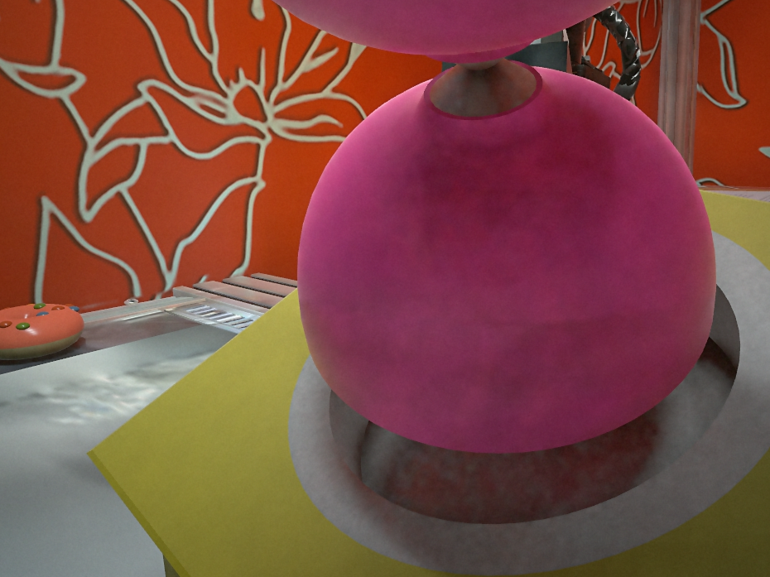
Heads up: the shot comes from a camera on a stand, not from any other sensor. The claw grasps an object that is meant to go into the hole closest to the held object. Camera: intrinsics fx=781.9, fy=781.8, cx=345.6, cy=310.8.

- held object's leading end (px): (497, 288)
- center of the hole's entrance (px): (515, 353)
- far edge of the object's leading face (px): (463, 177)
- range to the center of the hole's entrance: 16.9 cm
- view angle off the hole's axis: 49°
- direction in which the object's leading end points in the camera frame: [0.19, 0.70, 0.69]
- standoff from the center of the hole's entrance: 11.4 mm
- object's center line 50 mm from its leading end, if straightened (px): (424, 72)
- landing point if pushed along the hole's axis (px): (510, 328)
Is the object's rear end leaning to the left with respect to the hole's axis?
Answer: no
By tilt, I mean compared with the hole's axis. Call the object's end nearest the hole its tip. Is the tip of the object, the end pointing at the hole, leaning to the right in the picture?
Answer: No
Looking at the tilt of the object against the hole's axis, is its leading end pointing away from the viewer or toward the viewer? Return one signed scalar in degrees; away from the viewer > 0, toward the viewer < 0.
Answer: 8
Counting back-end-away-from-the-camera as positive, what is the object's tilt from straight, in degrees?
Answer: -8 degrees
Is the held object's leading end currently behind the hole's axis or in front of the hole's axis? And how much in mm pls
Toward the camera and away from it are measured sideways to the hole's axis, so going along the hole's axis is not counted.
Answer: behind, 8.5 mm
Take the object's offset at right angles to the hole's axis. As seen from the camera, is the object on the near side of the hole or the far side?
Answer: far
